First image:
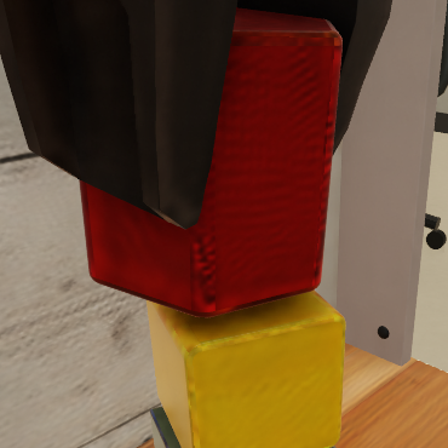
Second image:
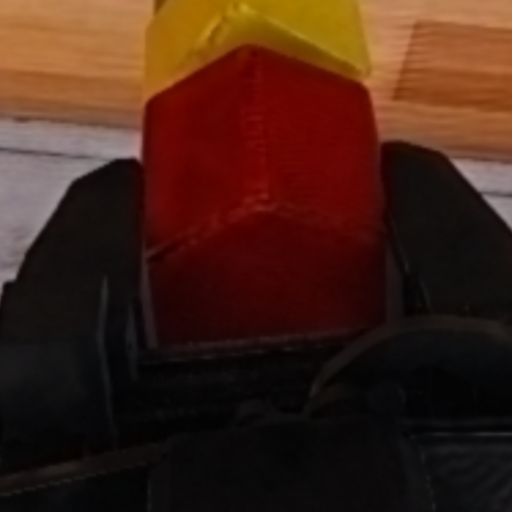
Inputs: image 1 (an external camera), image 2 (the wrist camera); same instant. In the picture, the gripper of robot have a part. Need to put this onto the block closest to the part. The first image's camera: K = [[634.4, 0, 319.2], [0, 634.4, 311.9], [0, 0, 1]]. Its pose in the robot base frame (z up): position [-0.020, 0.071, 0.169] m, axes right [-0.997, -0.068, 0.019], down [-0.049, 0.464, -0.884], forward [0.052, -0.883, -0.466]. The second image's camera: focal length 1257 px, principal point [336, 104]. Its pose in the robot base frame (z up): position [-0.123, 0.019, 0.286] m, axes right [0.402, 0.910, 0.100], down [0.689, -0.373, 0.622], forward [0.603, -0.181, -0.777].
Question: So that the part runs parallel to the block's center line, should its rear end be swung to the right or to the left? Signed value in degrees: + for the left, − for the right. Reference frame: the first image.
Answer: 3

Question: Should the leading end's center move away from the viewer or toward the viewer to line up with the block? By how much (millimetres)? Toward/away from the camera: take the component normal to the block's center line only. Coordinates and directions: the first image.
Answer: Toward, 3 mm

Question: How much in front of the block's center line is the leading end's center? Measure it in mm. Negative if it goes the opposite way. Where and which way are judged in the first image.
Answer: -3

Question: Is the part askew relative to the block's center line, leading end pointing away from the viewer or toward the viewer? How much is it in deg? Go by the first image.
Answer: Away, 2°

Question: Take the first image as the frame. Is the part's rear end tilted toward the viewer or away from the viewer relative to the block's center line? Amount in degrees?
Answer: Toward, 2°
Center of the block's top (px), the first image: [240, 293]
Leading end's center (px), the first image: [212, 262]
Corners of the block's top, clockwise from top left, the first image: [144, 275], [279, 253], [347, 313], [187, 348]
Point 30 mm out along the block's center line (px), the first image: [233, 124]
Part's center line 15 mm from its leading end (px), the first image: [211, 182]
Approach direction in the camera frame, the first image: [-0.02, 0.88, 0.47]
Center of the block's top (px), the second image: [257, 100]
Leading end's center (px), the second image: [261, 145]
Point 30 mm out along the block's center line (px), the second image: [267, 222]
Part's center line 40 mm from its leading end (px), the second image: [273, 310]
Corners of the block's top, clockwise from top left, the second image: [235, 2], [374, 75], [276, 186], [141, 124]
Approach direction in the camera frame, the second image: [-0.10, -0.62, 0.78]
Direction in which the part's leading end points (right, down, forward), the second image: [-0.09, -0.57, 0.82]
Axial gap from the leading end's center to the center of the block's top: 5 mm
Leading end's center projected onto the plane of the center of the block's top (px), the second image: [259, 126]
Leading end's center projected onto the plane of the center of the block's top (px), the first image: [213, 286]

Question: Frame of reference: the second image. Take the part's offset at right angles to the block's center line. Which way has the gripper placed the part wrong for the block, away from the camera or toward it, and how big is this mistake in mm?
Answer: Away from the camera, 6 mm.

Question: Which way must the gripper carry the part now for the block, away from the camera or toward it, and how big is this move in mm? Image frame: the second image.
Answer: Toward the camera, 6 mm.
